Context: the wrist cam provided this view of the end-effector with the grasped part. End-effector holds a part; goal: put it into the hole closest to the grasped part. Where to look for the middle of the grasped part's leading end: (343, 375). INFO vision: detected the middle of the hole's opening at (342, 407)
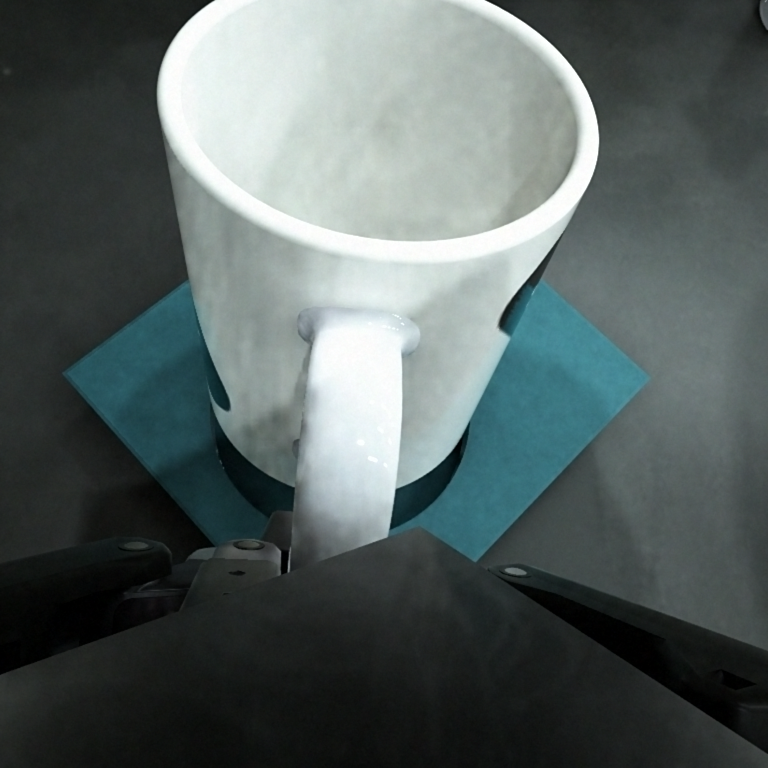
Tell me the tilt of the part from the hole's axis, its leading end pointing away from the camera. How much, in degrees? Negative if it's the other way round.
-12
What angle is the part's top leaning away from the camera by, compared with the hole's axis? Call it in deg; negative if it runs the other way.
12
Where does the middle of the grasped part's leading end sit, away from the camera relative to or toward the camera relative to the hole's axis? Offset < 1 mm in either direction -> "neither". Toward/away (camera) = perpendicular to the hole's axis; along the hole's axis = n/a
away
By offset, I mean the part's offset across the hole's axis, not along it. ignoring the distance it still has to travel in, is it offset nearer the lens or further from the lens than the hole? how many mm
further from the lens, 7.1 mm
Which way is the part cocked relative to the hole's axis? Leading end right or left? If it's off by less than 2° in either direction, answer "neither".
neither
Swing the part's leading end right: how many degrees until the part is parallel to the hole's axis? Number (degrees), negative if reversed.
1
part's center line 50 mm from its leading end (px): (358, 272)
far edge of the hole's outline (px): (353, 291)
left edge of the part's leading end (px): (210, 359)
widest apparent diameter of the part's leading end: 265 px
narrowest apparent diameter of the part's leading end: 222 px
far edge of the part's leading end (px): (353, 274)
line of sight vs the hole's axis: 18°
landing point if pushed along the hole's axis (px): (342, 387)
